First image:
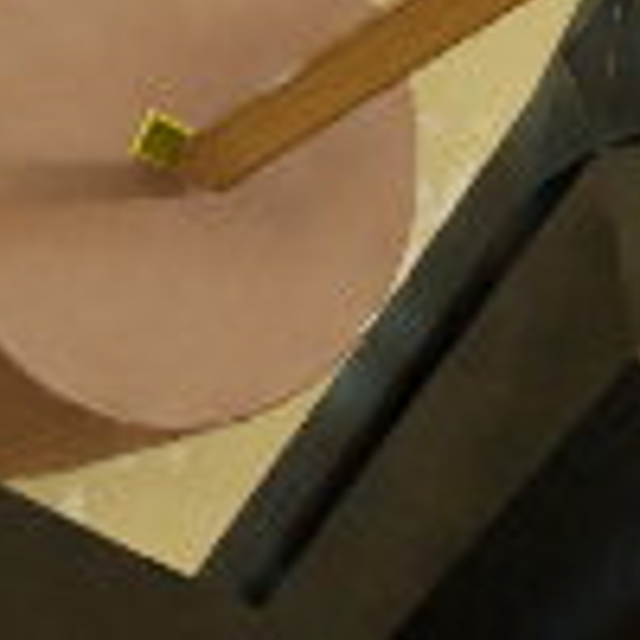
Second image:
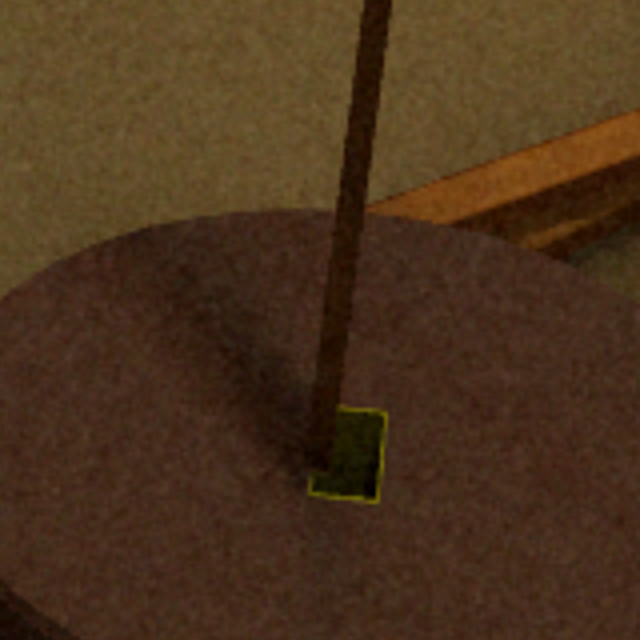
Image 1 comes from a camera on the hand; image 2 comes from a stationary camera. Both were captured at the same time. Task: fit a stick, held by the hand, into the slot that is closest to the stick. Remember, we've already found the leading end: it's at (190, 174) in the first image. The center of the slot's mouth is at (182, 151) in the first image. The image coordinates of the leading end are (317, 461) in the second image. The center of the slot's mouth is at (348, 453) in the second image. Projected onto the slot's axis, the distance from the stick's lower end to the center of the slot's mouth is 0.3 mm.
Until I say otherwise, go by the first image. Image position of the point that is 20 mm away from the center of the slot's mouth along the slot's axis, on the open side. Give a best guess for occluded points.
(264, 109)
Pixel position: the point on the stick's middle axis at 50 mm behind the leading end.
(398, 38)
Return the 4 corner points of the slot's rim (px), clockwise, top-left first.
(152, 113), (227, 150), (212, 188), (136, 151)
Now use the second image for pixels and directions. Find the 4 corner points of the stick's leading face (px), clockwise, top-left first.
(307, 432), (334, 435), (327, 490), (300, 487)
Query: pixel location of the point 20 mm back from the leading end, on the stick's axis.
(363, 108)
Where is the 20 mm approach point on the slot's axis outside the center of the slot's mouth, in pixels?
(385, 109)
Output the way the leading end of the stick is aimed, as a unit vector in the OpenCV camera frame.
[-0.10, 0.84, 0.53]
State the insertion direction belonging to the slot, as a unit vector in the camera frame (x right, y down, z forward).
[-0.08, 0.82, 0.56]
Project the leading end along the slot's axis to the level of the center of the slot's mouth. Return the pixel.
(317, 466)
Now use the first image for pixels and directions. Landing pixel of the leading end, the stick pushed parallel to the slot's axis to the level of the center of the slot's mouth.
(189, 175)
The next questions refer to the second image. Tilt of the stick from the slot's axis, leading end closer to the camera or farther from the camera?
Closer
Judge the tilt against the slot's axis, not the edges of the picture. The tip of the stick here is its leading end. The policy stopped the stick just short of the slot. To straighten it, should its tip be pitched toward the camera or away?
Its tip should be pitched away from the camera.
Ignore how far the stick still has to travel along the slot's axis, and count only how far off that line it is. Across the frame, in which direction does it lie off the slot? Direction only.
left
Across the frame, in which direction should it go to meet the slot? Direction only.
right
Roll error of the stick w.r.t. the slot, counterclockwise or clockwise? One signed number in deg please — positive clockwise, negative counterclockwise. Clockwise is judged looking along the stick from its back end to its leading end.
1
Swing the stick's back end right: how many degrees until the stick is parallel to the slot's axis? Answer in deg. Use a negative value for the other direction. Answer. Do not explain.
-1
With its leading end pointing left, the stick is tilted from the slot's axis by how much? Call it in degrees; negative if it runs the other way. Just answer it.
1
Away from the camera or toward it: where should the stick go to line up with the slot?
Away from it
